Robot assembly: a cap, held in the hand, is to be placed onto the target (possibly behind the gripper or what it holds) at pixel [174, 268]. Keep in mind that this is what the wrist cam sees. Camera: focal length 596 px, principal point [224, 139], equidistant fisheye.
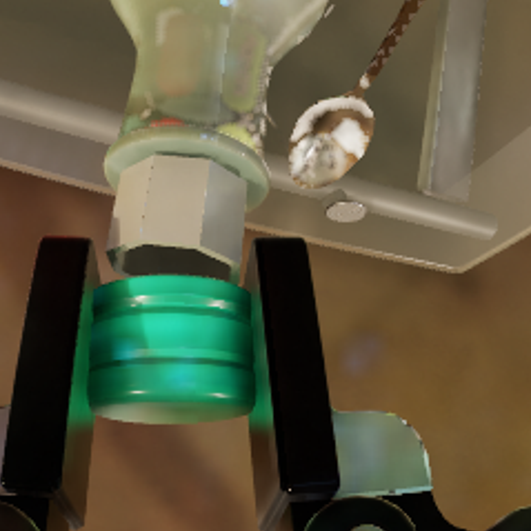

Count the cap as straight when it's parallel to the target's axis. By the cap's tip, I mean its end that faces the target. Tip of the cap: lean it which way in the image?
Right

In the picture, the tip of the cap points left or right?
left

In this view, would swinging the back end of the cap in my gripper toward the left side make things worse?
No

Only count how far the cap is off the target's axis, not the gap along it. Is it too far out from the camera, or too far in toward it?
Too far out from the camera, 5.3 mm.

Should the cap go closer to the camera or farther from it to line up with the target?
Closer
